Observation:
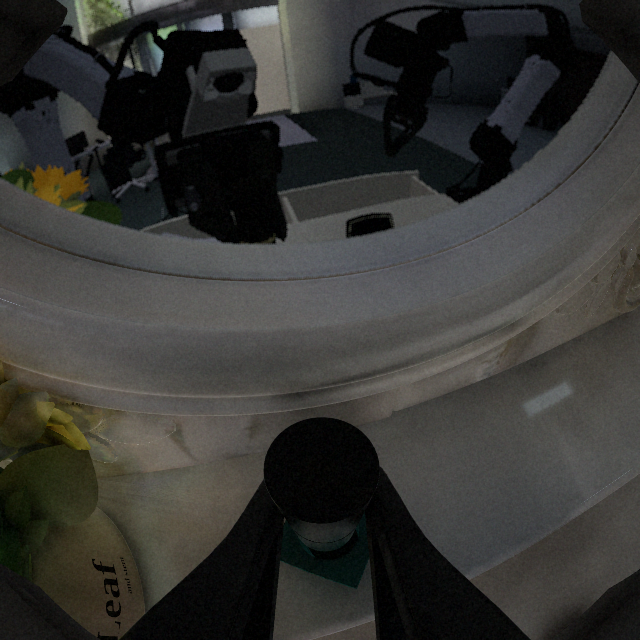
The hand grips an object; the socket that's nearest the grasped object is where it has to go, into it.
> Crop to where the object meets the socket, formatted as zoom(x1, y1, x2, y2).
zoom(240, 450, 380, 590)
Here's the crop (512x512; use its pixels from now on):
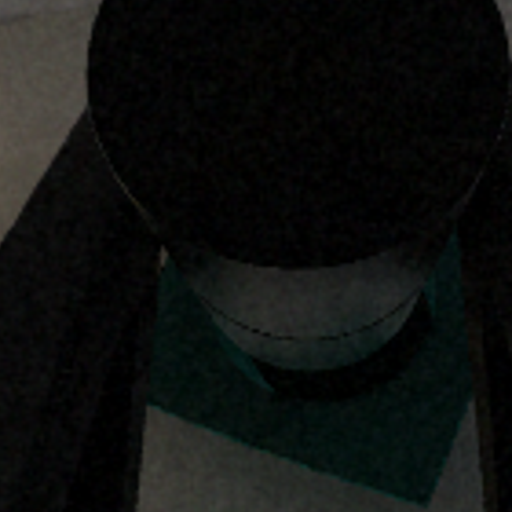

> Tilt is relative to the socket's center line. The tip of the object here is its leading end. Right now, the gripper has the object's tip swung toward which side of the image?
Left

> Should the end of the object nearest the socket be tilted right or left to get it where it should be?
right

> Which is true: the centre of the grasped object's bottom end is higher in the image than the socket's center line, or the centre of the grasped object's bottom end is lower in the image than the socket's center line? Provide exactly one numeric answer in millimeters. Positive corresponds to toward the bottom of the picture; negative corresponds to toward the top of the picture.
-3.2

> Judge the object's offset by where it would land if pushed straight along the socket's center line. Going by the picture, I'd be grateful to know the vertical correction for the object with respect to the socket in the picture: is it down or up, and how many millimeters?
Down, 3.2 mm

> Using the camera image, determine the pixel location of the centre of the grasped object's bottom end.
(310, 269)

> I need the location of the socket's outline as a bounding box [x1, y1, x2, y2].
[210, 193, 435, 401]

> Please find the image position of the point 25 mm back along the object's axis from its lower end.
(307, 227)

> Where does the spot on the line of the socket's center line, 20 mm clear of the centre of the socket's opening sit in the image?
(307, 269)

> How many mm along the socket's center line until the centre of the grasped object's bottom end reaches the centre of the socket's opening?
Unclear when looking along the axis: roughly 0 to 4 mm. A side view would settle it.

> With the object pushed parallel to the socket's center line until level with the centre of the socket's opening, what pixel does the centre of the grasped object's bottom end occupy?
(311, 270)
